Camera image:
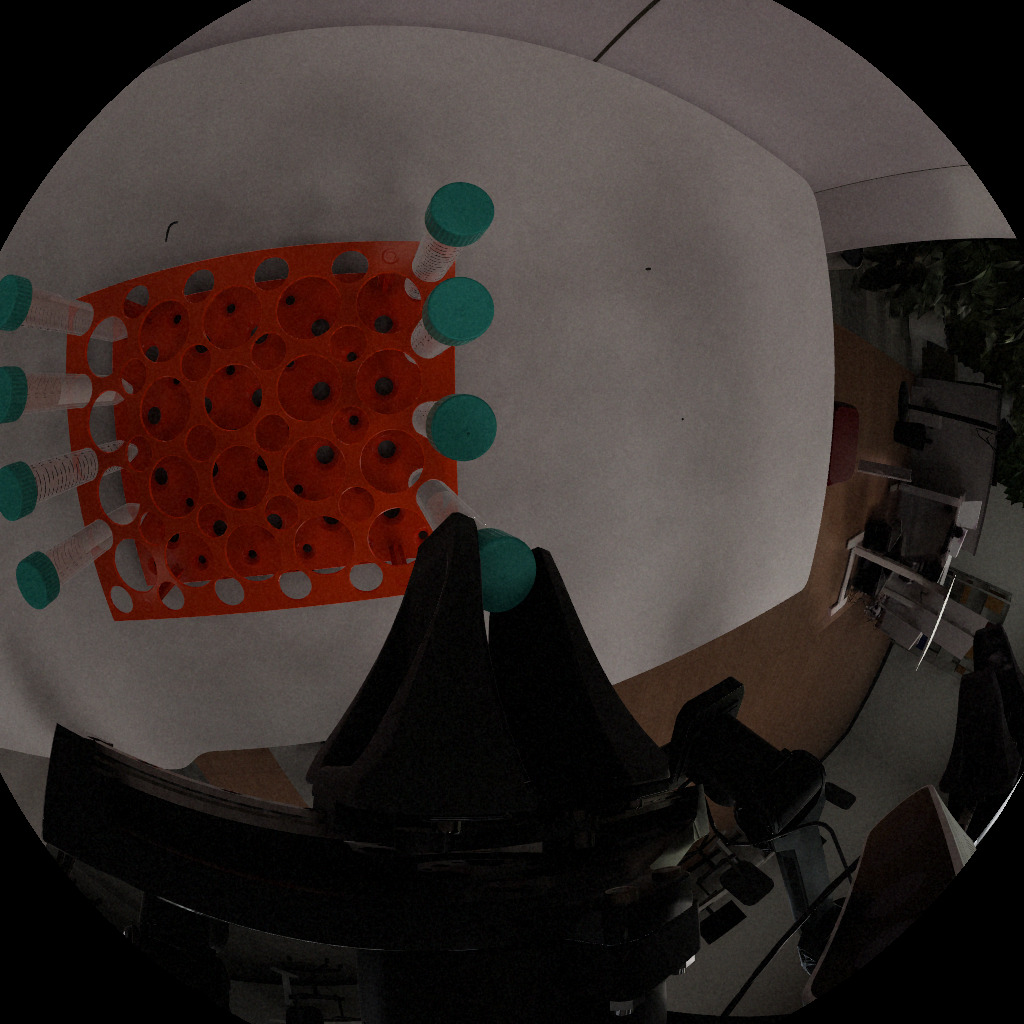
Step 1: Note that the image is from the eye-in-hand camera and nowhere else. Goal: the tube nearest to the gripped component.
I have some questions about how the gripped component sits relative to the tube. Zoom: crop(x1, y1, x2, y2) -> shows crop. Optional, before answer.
crop(430, 480, 560, 610)
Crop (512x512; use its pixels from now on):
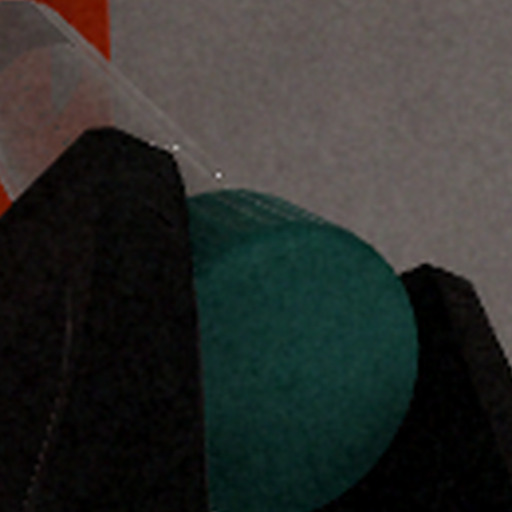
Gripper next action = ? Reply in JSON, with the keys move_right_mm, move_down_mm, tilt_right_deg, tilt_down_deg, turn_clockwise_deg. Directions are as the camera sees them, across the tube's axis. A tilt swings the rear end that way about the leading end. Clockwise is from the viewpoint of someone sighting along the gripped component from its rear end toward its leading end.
{"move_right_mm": 0.1, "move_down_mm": -0.4, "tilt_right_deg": -8, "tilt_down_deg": 6, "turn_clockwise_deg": 0}
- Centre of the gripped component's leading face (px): x=219, y=335
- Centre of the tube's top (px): x=144, y=232
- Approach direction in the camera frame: [-0.35, -0.27, 0.90]
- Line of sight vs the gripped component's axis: 30 degrees
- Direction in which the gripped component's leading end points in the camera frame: [-0.49, -0.15, 0.86]
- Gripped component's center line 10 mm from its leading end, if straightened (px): x=264, y=393
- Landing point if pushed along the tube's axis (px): x=144, y=236
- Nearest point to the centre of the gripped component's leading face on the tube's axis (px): x=220, y=330
